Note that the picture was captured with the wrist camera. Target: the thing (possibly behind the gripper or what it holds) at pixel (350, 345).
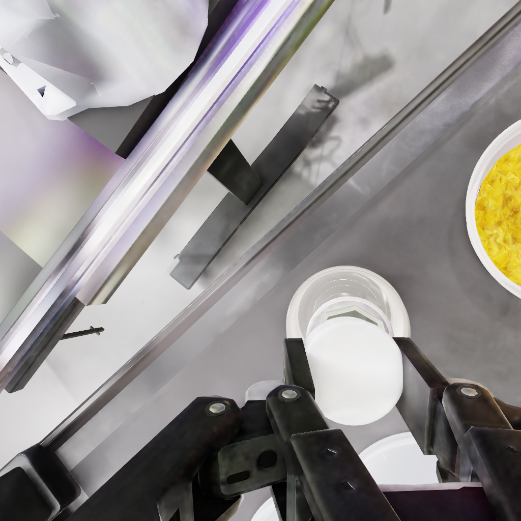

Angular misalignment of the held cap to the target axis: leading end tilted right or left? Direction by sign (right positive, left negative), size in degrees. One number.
-8

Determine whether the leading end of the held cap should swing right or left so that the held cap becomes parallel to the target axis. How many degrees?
8° right

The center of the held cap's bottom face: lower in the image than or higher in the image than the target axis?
Lower

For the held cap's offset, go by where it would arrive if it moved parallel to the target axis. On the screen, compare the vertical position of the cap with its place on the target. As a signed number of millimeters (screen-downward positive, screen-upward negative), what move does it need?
-6.0 mm

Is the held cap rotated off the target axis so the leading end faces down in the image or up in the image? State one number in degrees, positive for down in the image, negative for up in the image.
2

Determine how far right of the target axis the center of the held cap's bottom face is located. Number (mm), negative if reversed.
-1.7

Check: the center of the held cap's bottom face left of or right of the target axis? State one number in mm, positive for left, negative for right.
1.7
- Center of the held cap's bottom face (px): (346, 365)
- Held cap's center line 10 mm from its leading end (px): (351, 370)
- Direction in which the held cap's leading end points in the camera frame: [0.01, 0.08, 1.00]

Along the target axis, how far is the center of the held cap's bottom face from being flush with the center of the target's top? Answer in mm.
Unclear from nearly end-on: about 0 to 11 mm. A side view would settle it.
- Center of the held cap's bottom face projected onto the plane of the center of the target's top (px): (345, 362)
